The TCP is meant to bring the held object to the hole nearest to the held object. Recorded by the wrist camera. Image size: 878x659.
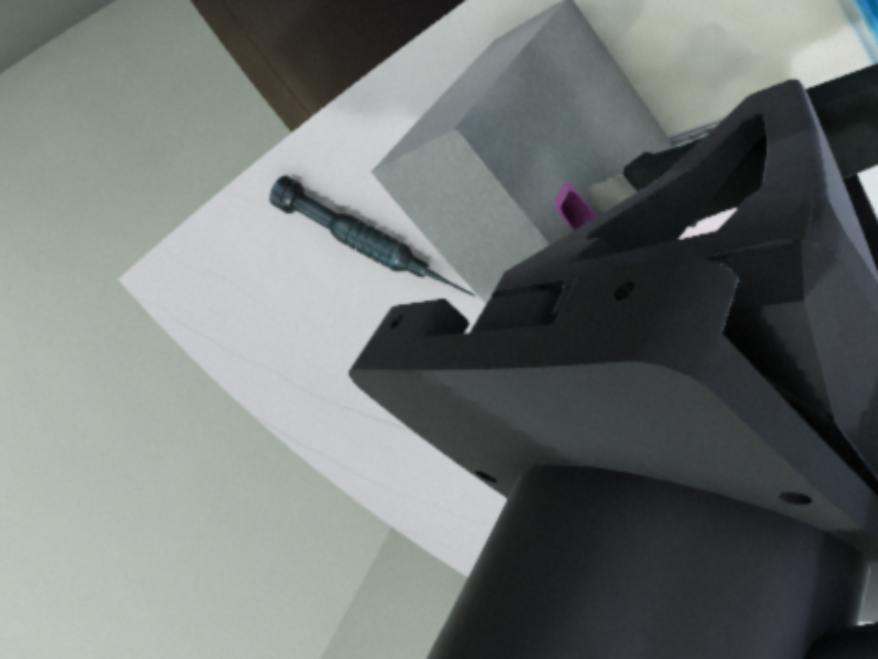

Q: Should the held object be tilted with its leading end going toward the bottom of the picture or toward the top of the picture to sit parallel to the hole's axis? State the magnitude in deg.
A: down, 1 degree

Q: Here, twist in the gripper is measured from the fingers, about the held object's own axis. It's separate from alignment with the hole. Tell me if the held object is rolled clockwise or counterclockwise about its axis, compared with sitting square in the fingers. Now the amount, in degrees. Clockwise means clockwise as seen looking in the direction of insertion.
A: counterclockwise, 6 degrees

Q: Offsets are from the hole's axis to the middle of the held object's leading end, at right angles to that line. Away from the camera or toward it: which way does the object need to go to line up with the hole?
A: toward

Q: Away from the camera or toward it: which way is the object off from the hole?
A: away

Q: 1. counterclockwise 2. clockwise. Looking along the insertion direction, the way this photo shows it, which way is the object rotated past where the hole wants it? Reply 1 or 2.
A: 1

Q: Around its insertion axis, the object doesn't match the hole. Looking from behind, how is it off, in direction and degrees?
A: Counter-clockwise by 10°

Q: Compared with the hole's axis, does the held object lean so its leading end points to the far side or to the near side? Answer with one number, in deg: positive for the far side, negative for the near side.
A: 1
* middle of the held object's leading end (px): (603, 213)
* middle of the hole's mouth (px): (593, 234)
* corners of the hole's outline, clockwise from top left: (571, 187), (625, 256), (616, 280), (558, 210)
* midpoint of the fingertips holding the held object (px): (803, 131)
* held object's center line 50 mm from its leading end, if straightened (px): (759, 156)
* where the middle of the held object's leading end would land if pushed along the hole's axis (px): (596, 215)
